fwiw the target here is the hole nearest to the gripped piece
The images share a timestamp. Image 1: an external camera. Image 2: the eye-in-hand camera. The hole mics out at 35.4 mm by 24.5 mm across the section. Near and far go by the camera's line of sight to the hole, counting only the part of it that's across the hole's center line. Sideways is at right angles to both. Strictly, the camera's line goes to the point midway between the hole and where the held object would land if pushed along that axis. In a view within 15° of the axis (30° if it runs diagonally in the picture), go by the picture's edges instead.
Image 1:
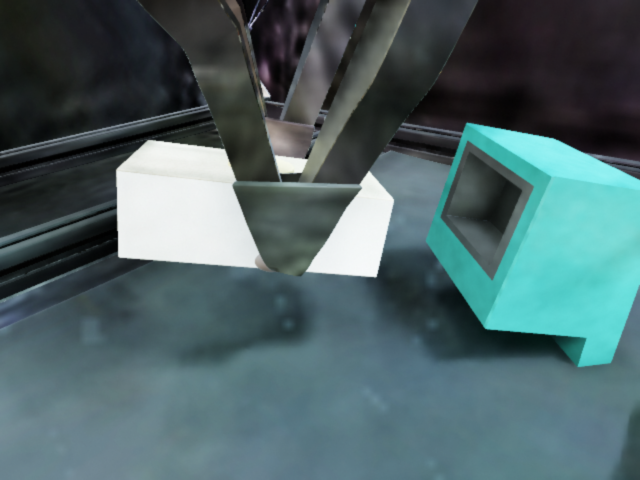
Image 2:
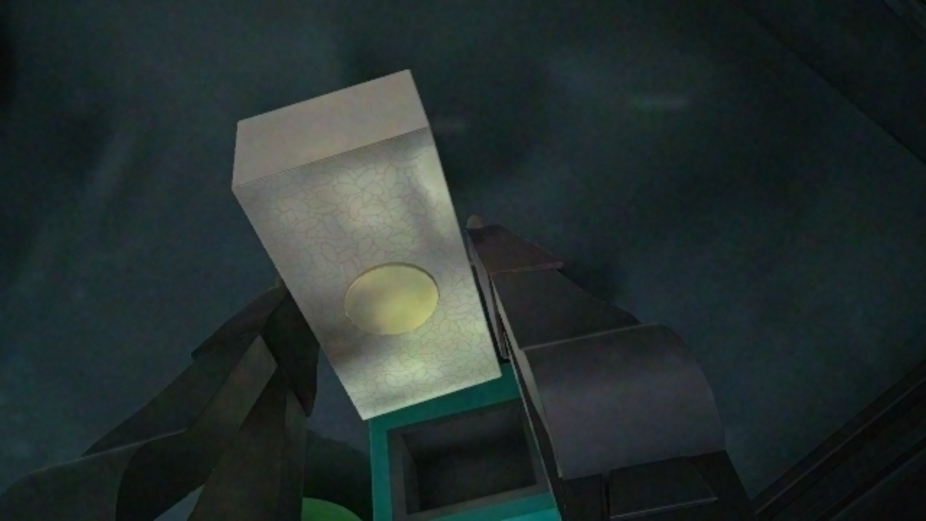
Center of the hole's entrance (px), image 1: (478, 204)
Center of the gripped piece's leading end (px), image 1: (370, 217)
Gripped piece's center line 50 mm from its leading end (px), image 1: (205, 200)
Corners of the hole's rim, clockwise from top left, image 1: (469, 151), (522, 190), (489, 266), (446, 215)
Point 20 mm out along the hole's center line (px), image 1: (420, 196)
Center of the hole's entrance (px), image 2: (465, 458)
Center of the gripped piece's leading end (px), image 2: (424, 361)
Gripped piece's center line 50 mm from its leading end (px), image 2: (361, 207)
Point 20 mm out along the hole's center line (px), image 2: (448, 420)
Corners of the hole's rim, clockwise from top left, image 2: (400, 434), (518, 405), (537, 484), (406, 515)
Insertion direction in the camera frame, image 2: [0.21, 0.69, 0.69]
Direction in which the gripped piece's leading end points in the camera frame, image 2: [0.21, 0.71, 0.67]
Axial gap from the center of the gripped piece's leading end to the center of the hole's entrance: 34.6 mm
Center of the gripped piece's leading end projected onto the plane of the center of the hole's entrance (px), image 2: (454, 432)
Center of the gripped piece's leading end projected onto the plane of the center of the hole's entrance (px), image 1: (471, 231)

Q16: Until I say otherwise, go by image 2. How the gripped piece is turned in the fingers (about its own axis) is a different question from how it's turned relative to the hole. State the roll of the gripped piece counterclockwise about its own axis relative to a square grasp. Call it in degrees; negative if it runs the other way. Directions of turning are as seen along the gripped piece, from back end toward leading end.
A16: 6

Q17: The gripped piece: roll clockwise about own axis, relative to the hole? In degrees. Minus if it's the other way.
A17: -5

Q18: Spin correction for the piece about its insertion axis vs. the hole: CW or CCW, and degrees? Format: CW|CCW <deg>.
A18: CW 5

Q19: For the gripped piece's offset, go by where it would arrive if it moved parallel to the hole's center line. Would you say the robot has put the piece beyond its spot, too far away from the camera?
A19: Yes

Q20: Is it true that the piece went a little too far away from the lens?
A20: Yes

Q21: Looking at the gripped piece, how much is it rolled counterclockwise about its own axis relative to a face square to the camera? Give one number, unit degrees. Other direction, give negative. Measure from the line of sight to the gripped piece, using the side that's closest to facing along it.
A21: -7

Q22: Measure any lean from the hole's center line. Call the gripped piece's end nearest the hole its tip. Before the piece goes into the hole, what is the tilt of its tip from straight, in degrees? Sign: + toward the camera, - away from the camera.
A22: +2°
